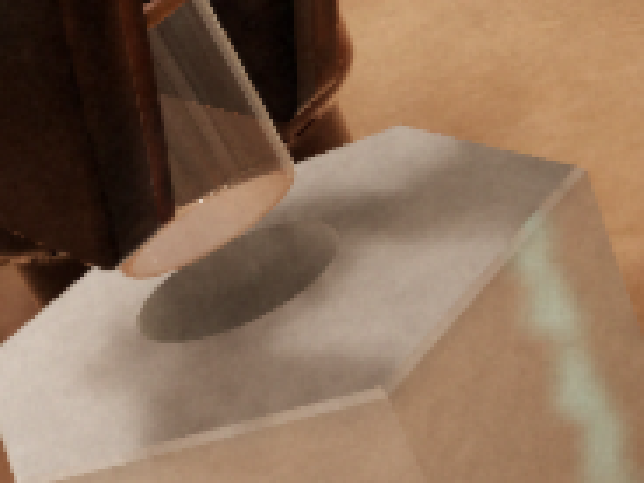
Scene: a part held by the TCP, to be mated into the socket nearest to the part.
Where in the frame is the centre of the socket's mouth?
(234, 278)
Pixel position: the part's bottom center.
(209, 224)
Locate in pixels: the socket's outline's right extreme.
(339, 229)
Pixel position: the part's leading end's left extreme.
(121, 277)
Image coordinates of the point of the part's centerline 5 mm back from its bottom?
(180, 178)
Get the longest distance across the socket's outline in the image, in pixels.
220 px
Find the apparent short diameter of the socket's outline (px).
83 px
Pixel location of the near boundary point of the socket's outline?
(254, 319)
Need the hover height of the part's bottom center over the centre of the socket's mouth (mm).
5.8 mm
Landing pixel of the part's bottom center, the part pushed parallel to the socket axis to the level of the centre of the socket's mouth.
(235, 278)
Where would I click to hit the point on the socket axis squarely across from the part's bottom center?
(208, 225)
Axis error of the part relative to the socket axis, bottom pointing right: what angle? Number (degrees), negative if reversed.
5
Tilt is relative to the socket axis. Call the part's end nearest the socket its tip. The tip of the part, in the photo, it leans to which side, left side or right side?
right
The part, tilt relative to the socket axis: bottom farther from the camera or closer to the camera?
closer
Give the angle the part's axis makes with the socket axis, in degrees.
7°
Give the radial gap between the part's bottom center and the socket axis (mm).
0.0 mm
